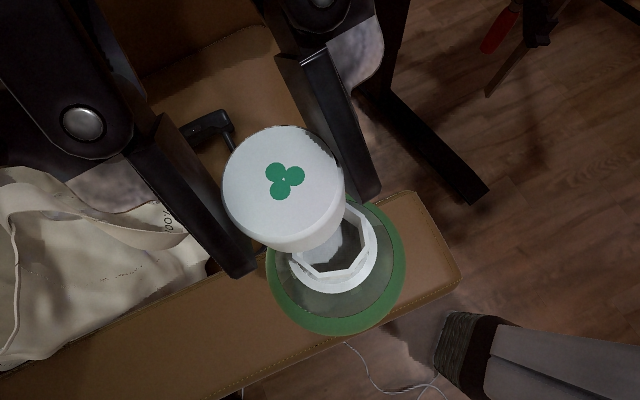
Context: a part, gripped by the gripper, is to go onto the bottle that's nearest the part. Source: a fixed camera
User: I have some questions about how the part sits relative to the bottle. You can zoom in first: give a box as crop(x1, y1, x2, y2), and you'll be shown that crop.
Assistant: crop(150, 60, 420, 330)
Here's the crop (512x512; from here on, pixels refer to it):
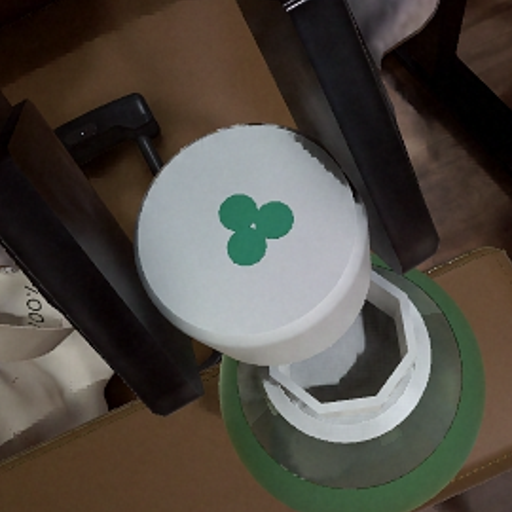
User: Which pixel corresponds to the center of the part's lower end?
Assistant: (273, 267)
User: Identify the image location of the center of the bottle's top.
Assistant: (339, 334)
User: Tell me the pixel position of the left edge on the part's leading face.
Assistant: (179, 270)
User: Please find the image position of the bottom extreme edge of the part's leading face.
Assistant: (271, 365)
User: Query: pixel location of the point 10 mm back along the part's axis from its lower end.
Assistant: (260, 247)
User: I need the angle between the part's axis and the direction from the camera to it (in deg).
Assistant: 19
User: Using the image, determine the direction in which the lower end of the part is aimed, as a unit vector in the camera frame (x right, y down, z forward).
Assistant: [0.10, 0.28, 0.95]
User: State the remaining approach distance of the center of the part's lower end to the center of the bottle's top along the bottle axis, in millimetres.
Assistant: Unclear when looking along the axis: roughly 2 to 13 mm. A side view would settle it.
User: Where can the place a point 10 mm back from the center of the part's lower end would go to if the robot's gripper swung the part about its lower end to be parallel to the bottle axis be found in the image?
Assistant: (261, 246)
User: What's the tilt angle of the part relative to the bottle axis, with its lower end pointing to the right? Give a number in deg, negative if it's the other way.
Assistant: +1
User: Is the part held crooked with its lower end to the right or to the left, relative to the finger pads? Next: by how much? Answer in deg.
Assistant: 1 degree right
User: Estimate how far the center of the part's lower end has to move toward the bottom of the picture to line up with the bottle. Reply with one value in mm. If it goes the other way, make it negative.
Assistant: +9.6
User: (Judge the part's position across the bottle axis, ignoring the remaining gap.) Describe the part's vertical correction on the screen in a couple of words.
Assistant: Move it down
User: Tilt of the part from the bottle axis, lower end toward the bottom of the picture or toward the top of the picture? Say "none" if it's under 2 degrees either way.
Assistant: none
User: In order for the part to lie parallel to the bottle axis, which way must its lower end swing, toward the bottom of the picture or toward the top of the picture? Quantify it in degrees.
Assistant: 1 degree down
